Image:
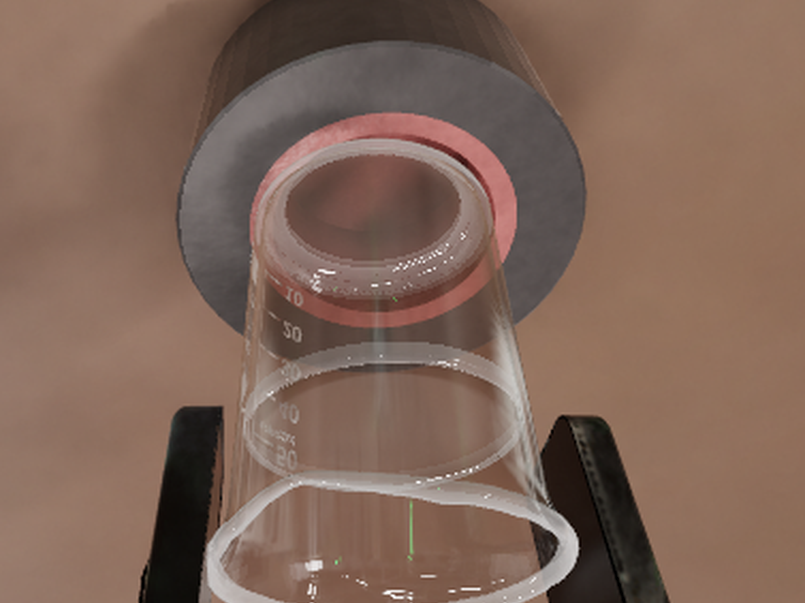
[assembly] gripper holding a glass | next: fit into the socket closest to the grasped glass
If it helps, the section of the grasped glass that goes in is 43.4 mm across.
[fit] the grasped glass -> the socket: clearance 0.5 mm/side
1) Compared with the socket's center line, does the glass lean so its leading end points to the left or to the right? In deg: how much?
3° right
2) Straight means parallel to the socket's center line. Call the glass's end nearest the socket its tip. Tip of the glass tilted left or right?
Right
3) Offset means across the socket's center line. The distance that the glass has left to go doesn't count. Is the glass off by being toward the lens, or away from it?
Toward the lens, 9 mm.
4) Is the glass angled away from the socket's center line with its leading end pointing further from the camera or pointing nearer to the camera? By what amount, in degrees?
13° nearer
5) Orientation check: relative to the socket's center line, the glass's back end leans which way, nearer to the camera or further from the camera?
Further
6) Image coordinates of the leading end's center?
[373, 207]
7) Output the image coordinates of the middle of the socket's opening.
[384, 228]
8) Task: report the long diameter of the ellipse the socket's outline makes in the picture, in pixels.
223
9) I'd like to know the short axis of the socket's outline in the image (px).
177
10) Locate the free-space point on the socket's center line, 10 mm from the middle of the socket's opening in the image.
[389, 262]
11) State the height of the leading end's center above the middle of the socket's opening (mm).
4
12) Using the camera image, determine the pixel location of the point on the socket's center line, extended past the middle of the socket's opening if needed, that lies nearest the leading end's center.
[386, 243]
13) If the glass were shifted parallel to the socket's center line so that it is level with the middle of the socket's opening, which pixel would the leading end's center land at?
[371, 193]
